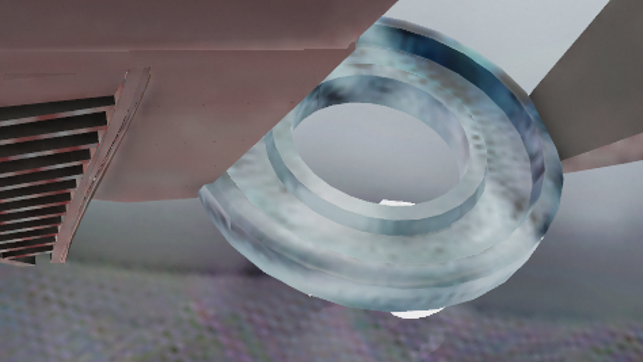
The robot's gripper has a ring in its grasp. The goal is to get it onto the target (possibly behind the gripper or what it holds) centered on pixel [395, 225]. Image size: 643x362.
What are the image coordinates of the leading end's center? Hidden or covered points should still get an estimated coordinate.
[374, 163]
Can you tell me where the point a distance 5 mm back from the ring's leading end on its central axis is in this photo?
[382, 136]
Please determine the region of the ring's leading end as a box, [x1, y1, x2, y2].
[189, 44, 546, 312]
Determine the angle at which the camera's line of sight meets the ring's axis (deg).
45.3°
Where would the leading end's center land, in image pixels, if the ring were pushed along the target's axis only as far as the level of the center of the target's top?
[374, 200]
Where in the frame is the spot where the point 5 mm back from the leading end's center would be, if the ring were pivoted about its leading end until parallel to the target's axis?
[374, 136]
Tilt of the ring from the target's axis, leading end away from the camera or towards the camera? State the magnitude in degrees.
towards, 1.4°
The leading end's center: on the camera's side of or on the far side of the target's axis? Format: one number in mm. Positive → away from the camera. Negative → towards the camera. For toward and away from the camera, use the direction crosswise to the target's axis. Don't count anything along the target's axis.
4.4
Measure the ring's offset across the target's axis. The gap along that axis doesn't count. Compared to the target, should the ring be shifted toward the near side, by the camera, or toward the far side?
Toward the near side, 4.4 mm.
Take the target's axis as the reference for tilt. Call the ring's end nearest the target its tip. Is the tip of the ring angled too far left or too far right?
Too far left
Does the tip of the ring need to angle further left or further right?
Further right
